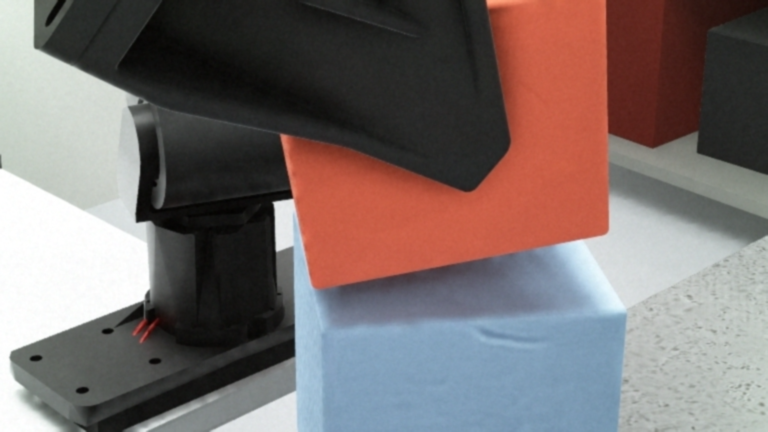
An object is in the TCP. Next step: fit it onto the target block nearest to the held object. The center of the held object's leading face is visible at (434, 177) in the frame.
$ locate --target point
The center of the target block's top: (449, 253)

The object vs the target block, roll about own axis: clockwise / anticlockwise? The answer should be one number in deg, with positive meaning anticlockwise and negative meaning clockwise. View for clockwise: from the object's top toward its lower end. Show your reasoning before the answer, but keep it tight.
Across its lower end, its midline runs from (294, 203) to (572, 151)
Matched to the target block, that would run from (294, 202) to (572, 152)
So it's rolled about 0°
=> 0
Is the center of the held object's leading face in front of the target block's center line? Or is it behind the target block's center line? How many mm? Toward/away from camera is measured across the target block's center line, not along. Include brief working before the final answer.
Lower end at (434, 177), target block at (449, 253)
Gap along the axis ≈ 14.3 mm
Pushed straight on, it lands at (432, 243)
Its miss has a component of 10.0 px away from the viewer
Scale that way ≈ 2.18 px/mm
Offset = 10.0 / 2.18 = 4.6 mm
=> 4.6 mm behind
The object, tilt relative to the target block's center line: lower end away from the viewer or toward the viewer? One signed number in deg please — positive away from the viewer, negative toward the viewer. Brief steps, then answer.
Lower end at (434, 177)
10 mm back along its center line: (429, 136)
If it were straight, that would be at (434, 129)
The difference has a component of 4.8 px toward the viewer
At about 1.89 px/mm, that's 4.8 / 1.89 = 2.5 mm
Its top leans asin(2.5 / 10) = 14° that way, so its lower end points away from the viewer
=> 14
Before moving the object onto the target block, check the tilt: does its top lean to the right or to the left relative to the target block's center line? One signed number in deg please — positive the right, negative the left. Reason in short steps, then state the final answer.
Lower end at (434, 177)
10 mm back along its center line: (429, 136)
If it were straight, that would be at (434, 129)
The difference has a component of 5.0 px to the left
At about 5.21 px/mm, that's 5.0 / 5.21 = 1.0 mm
Its top leans asin(1.0 / 10) = 6° that way, so its lower end points to the right
=> -6
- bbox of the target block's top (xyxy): [291, 190, 630, 330]
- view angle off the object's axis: 53°
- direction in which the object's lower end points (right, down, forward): [0.10, 0.78, 0.62]
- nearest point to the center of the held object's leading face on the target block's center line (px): (450, 186)
